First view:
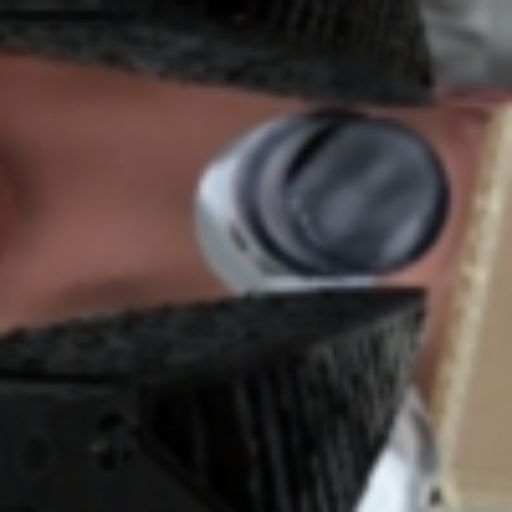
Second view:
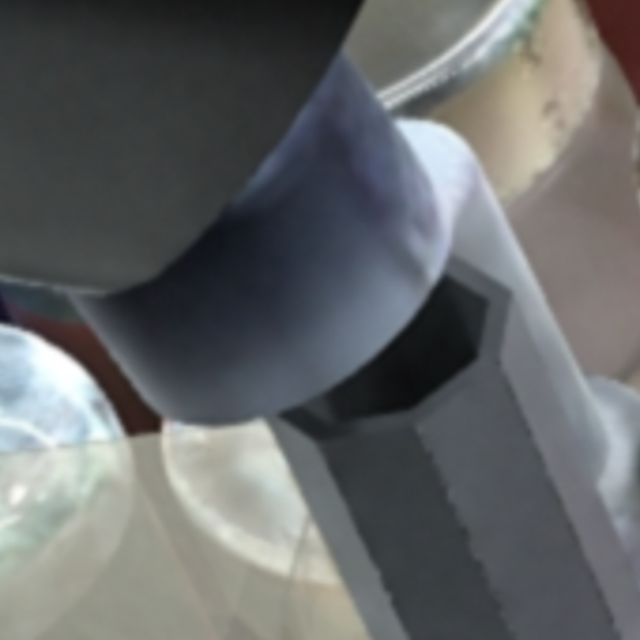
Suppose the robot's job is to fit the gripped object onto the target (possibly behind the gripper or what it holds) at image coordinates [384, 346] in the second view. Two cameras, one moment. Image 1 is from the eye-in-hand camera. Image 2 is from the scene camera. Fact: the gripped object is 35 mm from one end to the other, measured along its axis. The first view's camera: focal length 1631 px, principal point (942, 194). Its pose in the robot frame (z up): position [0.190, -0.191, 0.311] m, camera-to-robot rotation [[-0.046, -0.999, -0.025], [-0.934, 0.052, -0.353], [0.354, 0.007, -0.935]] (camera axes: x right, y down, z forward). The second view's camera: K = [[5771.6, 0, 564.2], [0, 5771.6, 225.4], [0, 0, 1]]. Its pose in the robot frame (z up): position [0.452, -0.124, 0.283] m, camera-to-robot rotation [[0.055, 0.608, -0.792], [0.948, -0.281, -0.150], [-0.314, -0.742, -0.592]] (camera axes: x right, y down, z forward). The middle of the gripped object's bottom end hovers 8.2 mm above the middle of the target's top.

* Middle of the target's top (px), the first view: (296, 220)
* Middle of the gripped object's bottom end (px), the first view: (317, 192)
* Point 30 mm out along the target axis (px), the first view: (291, 225)
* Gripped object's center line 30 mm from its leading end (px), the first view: (362, 197)
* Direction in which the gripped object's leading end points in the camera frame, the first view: [-0.50, -0.02, 0.87]
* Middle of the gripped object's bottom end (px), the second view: (293, 294)
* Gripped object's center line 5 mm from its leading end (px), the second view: (250, 234)
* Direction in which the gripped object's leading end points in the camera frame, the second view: [0.46, 0.70, 0.54]
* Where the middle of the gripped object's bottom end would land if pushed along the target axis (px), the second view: (341, 397)
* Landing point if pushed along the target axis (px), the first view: (317, 192)
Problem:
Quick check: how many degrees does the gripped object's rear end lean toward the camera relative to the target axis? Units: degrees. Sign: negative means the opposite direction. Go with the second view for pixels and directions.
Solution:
-3
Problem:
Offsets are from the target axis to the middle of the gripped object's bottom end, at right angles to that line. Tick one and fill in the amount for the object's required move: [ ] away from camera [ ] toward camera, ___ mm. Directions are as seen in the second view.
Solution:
Away from camera, 2.8 mm
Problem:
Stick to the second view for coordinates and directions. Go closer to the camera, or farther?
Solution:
Farther.
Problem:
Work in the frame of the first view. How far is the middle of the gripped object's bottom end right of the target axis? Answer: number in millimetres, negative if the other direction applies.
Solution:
2.7
